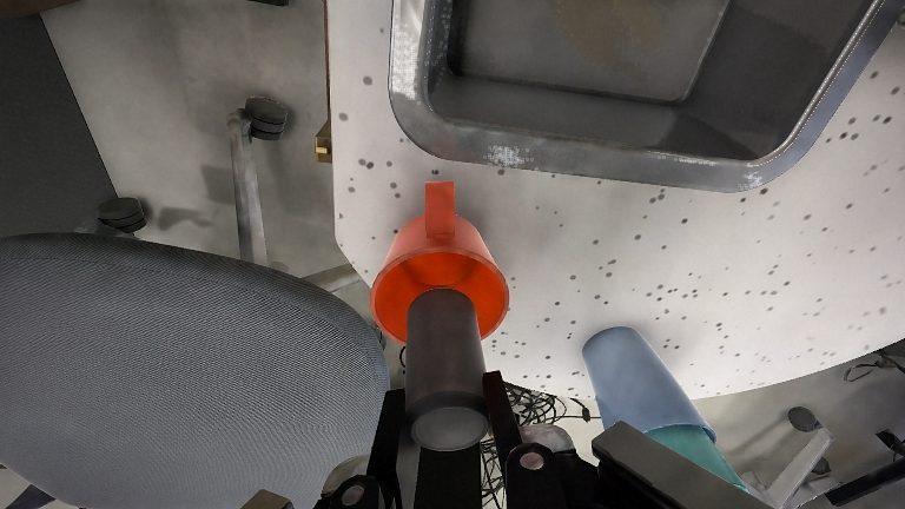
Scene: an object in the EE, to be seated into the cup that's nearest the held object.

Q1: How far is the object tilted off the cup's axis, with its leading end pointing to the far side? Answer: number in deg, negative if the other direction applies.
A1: 1
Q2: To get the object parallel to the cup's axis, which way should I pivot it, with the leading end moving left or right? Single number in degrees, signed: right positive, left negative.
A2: 1
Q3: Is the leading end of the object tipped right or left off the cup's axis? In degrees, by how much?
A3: Left, 1°
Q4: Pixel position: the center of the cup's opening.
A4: [440, 305]
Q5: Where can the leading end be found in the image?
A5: [441, 308]
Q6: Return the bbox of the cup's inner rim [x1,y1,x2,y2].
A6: [375, 252, 504, 349]
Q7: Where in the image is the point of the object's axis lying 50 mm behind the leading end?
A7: [448, 418]
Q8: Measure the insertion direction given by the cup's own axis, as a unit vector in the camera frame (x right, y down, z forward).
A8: [-0.05, -0.57, 0.82]
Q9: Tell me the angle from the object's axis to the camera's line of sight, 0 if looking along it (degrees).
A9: 42°
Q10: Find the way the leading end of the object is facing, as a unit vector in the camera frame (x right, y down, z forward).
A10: [-0.07, -0.56, 0.83]
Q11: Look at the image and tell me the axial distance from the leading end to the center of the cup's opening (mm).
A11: 1.8 mm
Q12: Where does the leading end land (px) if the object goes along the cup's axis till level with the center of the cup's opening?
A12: [441, 305]
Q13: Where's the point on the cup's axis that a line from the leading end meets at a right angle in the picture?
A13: [440, 308]
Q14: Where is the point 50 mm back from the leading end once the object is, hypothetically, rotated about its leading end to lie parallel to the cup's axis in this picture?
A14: [445, 420]
